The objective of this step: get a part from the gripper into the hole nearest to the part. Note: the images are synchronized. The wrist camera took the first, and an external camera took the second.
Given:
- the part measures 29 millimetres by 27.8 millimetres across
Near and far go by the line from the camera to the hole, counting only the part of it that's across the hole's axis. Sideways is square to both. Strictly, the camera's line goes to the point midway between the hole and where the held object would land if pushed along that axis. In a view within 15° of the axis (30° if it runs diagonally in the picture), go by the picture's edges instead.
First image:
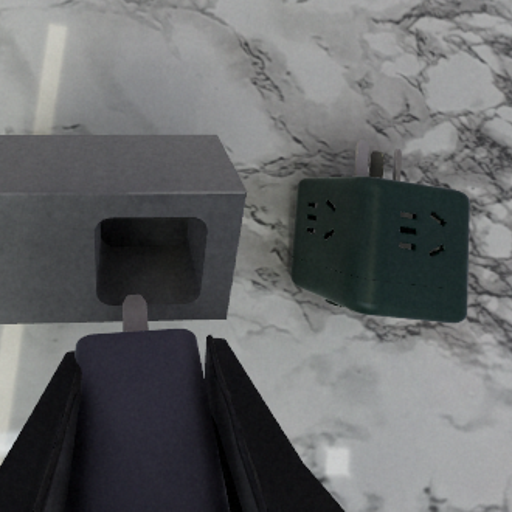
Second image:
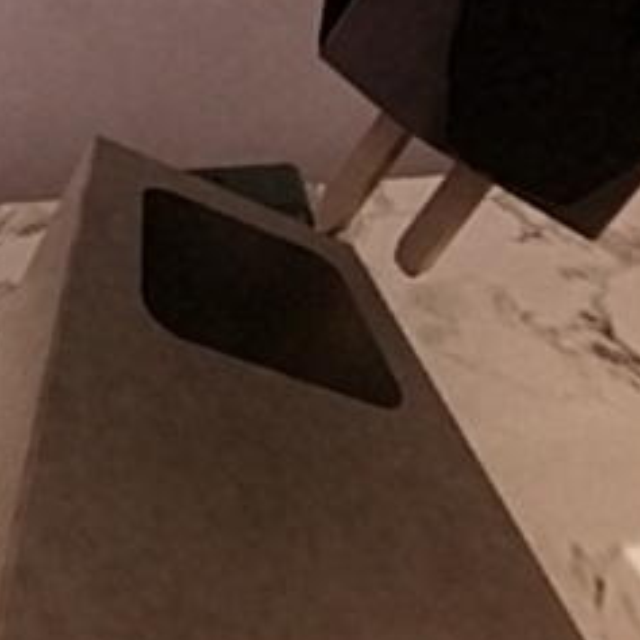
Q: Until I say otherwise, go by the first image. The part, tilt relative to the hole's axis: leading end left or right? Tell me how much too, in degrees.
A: 0 degrees
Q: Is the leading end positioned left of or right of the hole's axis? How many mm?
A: left, 5.2 mm
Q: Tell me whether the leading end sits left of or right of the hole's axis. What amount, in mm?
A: left, 5.2 mm
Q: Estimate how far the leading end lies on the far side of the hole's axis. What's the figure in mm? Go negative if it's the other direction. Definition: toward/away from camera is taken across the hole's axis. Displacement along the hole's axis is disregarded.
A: 6.2
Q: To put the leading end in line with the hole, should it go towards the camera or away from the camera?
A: towards
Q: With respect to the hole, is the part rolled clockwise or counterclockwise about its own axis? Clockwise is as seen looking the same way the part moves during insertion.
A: counterclockwise
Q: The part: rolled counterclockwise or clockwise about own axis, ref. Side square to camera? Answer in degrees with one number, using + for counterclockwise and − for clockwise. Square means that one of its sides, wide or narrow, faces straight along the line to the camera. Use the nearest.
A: 0
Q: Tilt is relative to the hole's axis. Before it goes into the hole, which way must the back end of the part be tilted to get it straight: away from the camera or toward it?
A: The back end must be tilted 4° toward the camera.
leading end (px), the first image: (134, 311)
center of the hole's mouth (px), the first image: (150, 263)
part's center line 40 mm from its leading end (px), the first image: (143, 493)
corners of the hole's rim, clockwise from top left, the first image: (93, 217), (209, 216), (199, 303), (96, 305)
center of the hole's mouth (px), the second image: (261, 284)
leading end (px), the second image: (362, 249)
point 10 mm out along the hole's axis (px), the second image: (301, 220)
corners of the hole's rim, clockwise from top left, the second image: (142, 179), (334, 259), (416, 420), (141, 325)
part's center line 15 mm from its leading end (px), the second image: (437, 147)
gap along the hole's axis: 11.6 mm
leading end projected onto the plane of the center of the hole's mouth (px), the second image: (313, 324)
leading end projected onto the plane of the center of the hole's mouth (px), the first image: (133, 280)
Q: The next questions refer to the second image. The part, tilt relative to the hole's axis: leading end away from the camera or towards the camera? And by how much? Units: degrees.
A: towards, 2 degrees
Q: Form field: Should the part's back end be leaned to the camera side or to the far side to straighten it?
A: The back end should be leaned 2° to the camera side.
